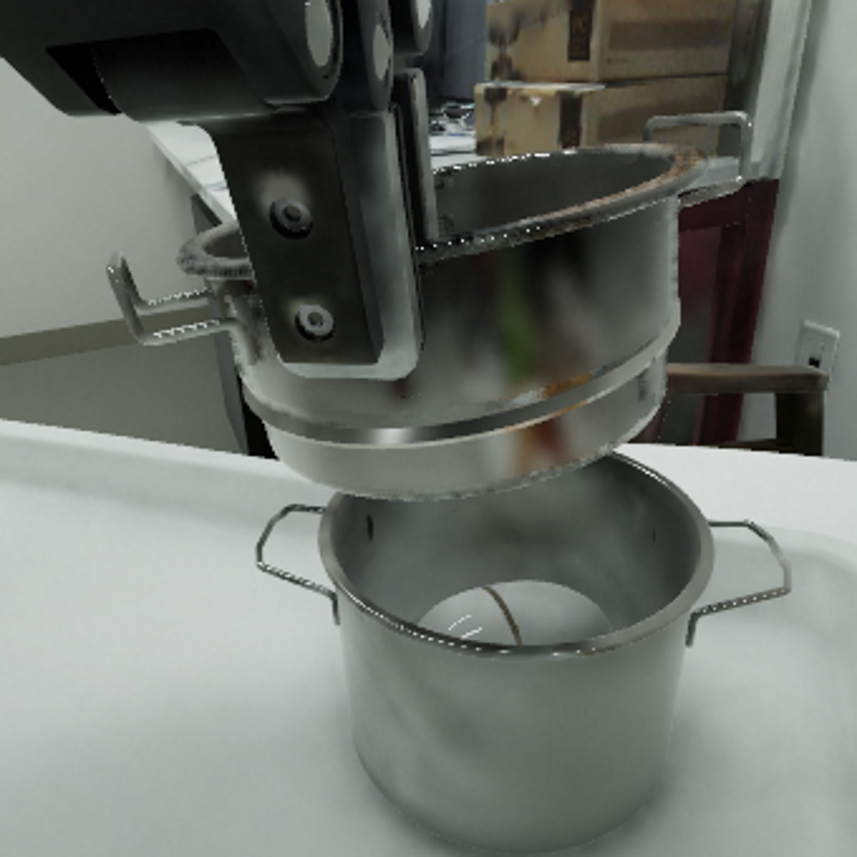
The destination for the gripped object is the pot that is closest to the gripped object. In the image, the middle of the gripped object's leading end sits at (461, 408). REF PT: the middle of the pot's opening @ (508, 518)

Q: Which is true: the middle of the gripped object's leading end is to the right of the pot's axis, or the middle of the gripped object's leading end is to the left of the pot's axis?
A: Left
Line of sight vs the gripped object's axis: 67°
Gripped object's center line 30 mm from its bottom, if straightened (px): (460, 272)
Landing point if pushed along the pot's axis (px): (463, 550)

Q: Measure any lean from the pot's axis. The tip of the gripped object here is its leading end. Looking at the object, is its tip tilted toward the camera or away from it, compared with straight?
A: toward

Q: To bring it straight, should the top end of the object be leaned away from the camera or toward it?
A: Lean it 2 degrees toward the camera.

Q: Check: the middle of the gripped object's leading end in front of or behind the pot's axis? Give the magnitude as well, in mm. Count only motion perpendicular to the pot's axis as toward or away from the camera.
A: In front, 14.1 mm

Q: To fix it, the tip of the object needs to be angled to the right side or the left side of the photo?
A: It needs to be angled to the left side.

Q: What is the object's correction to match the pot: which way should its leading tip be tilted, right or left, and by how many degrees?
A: Left, 7 degrees
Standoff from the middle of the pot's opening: 37.5 mm
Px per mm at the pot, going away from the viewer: 2.2
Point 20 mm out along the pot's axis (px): (509, 449)
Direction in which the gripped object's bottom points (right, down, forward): [0.19, 0.90, 0.40]
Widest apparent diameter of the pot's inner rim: 370 px
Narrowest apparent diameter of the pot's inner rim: 206 px
